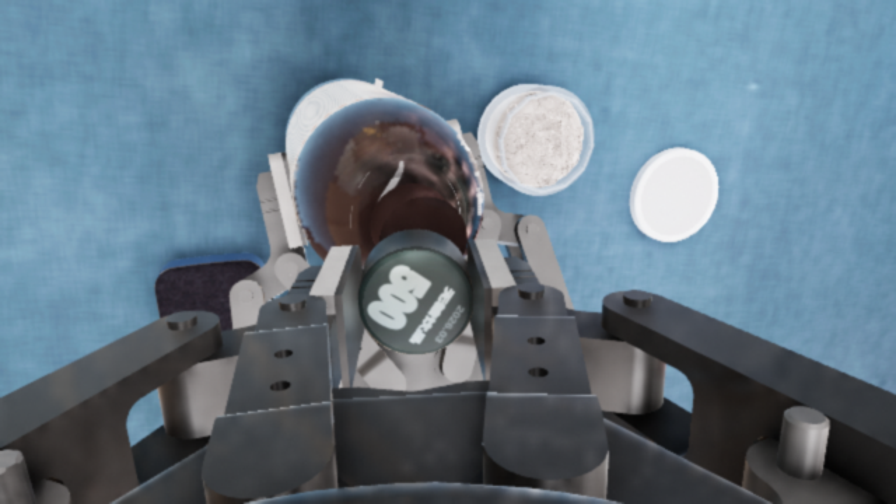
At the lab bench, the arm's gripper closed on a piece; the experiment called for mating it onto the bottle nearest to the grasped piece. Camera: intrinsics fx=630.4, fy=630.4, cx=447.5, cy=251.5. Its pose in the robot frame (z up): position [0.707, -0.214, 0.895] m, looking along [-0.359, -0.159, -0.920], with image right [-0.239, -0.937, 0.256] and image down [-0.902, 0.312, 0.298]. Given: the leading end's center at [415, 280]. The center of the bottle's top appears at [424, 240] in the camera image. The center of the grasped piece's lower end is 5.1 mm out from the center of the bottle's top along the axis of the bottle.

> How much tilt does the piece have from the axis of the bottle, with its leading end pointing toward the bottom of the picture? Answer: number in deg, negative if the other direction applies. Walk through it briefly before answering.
Leading end at [415, 280]
10 mm back along its center line: [416, 295]
If it were straight, that would be at [424, 294]
The difference has a component of 0.7 px toward the bottom of the picture
At about 3.77 px/mm, that's 0.7 / 3.77 = 0.2 mm
Its rear end leans asin(0.2 / 10) = 1° that way, so its leading end points toward the top of the picture
Final answer: -1
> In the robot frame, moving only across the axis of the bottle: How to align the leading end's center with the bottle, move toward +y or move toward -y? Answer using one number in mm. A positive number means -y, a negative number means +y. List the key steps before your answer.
Move to the right ≈ 3.5 mm, along [-0.25, -0.97, 0.00]
Move toward the bottom of the picture ≈ -9.0 mm, along [-0.97, 0.25, 0.00]
y: 3.5 × -0.97 + -9.0 × 0.25 = -5.6 mm
Final answer: 5.6
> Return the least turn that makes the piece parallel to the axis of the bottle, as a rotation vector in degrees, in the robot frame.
[12, -2, 0]
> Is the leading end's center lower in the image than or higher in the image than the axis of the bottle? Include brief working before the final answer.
Leading end at [415, 280], bottle at [424, 240]
Gap along the axis ≈ 5.1 mm
Pushed straight on, it lands at [411, 273]
Its miss has a component of 31.8 px toward the bottom of the picture
Scale that way ≈ 3.55 px/mm
Offset = 31.8 / 3.55 = 9.0 mm
Final answer: Lower
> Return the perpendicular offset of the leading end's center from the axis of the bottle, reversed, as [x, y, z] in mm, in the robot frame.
[7.8, -5.6, 0.0]
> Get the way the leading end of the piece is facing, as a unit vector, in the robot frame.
[-0.03, -0.20, -0.98]
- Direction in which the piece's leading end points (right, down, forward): [-0.05, -0.32, 0.94]
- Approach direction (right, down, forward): [-0.26, -0.30, 0.92]
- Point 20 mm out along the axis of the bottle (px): [442, 264]
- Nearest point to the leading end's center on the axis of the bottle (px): [428, 246]
